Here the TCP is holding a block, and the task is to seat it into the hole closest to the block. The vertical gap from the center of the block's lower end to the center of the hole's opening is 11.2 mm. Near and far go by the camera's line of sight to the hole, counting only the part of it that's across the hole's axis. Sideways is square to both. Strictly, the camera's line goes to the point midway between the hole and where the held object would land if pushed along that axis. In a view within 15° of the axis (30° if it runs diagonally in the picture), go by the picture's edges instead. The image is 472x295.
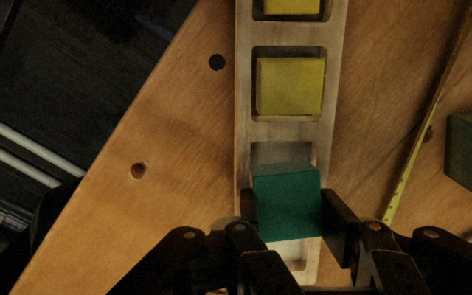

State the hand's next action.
Tilt the block's rear end 4° to the left and 10° away from the viewer, pivoting on its leading end. Roll it 6° clockwise, as seen from its rear end. Move the block 5 mm to the right and 4 mm toward the viewer. Then slide it straight in.

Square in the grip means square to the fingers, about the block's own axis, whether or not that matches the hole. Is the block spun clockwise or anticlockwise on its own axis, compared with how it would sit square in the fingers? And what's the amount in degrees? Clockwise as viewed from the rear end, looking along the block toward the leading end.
anticlockwise, 7°

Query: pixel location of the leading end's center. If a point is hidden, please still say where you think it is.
(280, 192)

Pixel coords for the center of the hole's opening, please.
(282, 173)

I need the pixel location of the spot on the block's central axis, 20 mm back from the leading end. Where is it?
(287, 204)

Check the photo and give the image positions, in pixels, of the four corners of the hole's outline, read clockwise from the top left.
(250, 141), (318, 141), (312, 203), (248, 204)

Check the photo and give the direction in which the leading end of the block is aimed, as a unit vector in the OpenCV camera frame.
[-0.04, -0.17, 0.98]

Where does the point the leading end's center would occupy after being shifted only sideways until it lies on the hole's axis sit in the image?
(286, 182)

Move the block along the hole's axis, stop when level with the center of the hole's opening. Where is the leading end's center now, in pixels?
(276, 183)
